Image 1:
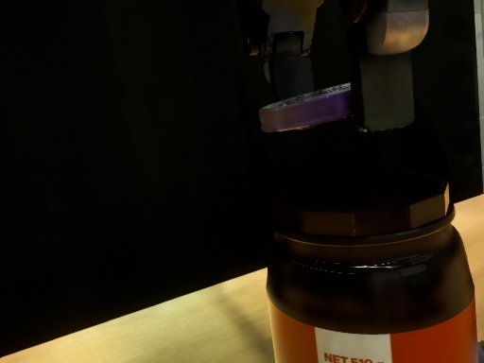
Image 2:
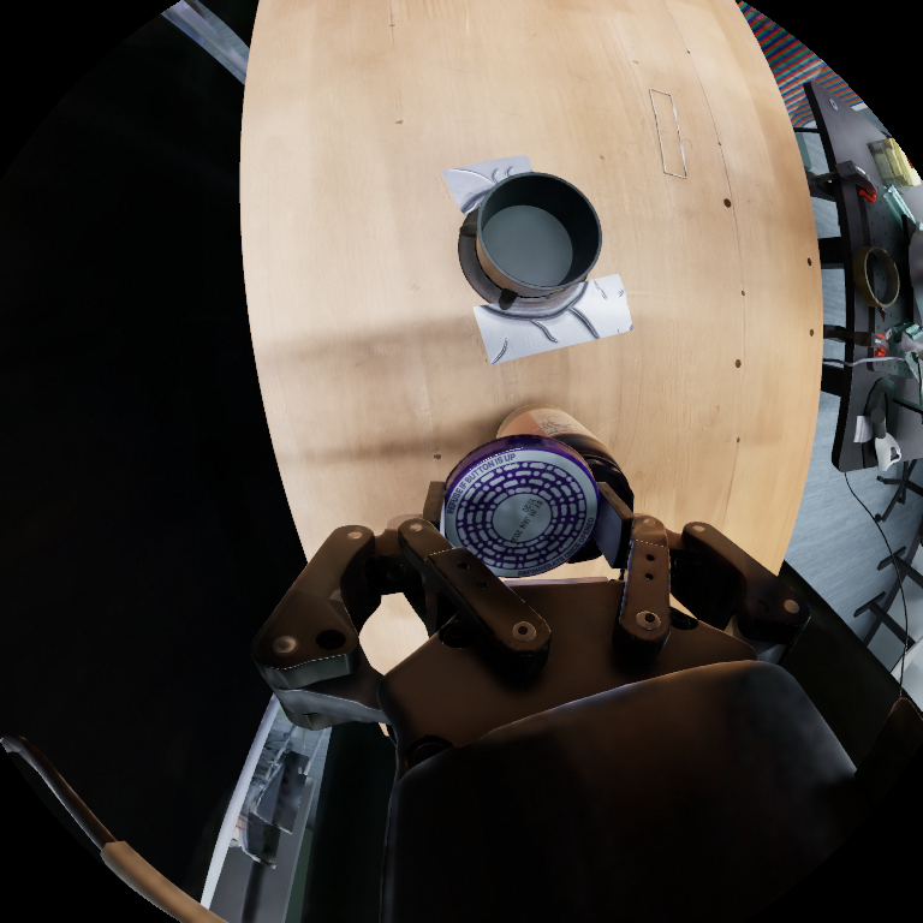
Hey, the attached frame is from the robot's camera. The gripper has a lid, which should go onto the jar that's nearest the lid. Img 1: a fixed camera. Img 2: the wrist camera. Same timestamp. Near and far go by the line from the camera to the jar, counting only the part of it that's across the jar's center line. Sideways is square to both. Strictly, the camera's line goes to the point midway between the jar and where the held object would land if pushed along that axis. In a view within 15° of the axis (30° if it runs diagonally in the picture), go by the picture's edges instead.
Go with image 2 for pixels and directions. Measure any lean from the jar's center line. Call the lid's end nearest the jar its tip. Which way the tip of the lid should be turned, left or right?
It should be turned to the left.
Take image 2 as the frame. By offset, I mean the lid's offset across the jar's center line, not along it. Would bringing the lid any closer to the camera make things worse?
Yes
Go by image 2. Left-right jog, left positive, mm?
-24.8 mm
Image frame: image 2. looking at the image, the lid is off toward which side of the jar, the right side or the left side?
the left side
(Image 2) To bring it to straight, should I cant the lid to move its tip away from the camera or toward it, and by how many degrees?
Tip away from the camera, 6°
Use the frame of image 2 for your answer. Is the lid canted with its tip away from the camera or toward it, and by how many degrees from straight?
Tip toward the camera, 6°
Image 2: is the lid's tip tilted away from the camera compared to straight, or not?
no
